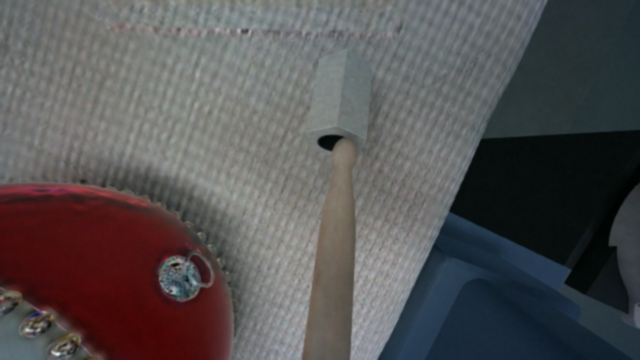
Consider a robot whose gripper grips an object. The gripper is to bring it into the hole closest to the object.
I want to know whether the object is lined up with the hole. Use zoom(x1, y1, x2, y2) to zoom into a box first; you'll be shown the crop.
zoom(270, 100, 400, 230)
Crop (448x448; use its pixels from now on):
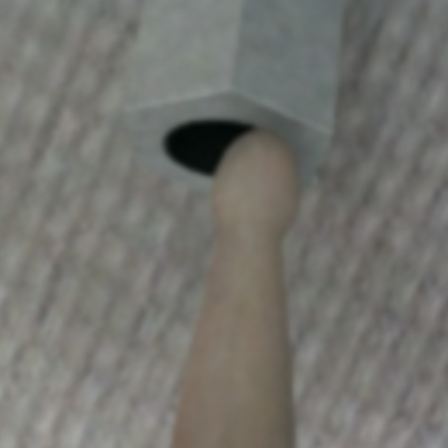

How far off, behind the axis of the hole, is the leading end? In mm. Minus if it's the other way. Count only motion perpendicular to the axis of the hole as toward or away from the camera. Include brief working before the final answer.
Leading end at (262,138), hole at (224,151)
Gap along the axis ≈ 0.5 mm
Pushed straight in, it lands at (263,135)
Its miss has a component of 19.9 px toward the viewer
Scale that way ≈ 3.07 px/mm
Offset = 19.9 / 3.07 = 6.5 mm
Answer: -6.5

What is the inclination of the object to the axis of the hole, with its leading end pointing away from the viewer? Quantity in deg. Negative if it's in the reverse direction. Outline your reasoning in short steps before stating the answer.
If it were straight, the object would be seen about 61° from end-on
It's seen about 47° from end-on
Its back end leans 61 - 47 = 14° toward the viewer, so its leading end points away from the viewer
Answer: 14
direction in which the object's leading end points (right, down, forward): [0.13, -0.83, 0.53]
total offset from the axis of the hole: 8.7 mm
